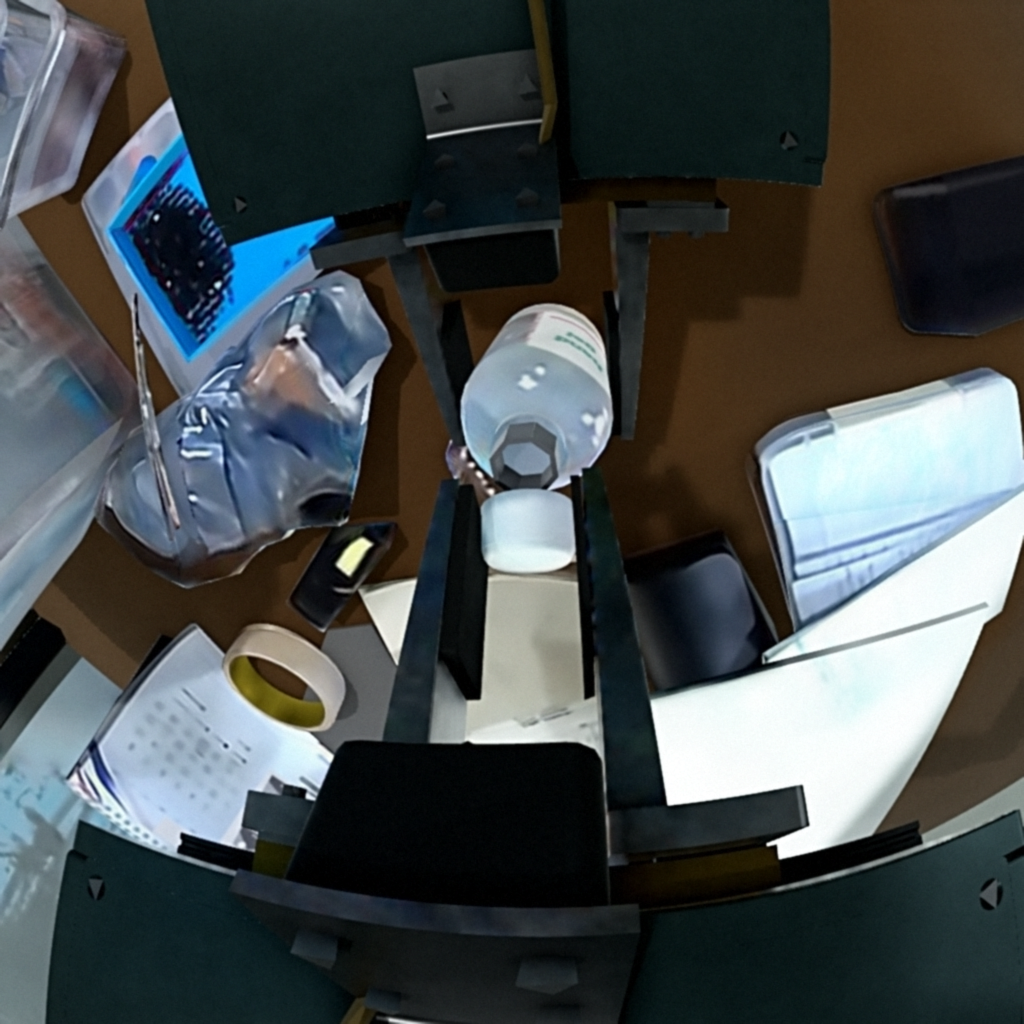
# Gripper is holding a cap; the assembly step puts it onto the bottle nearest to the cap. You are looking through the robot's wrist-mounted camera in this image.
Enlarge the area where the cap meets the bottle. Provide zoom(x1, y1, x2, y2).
zoom(390, 370, 620, 600)
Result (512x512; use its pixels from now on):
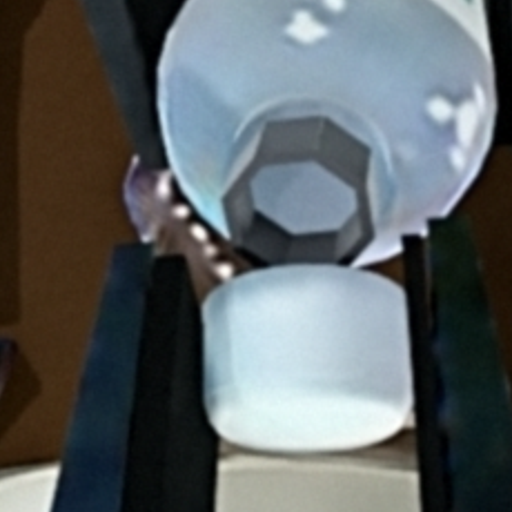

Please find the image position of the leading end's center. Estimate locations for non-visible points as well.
[306, 310]

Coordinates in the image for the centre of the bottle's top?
[298, 219]

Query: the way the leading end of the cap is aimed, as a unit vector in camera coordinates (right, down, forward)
[-0.01, -0.92, 0.40]

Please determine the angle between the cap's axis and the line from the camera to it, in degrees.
66°

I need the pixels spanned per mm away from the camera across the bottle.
8.1

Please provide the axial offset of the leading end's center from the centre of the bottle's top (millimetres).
6.9 mm

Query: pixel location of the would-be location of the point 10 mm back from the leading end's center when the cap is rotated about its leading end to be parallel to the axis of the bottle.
[296, 363]

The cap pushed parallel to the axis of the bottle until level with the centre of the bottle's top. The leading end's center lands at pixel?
[312, 277]

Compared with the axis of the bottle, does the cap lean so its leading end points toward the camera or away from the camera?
toward

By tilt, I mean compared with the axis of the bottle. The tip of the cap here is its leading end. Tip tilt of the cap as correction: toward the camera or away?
As correction, the tip should be tilted 33° away from the camera.

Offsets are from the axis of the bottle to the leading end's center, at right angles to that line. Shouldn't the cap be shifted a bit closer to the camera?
Yes

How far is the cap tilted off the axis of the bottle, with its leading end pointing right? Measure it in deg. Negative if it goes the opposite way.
-12

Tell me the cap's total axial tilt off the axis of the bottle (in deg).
34°
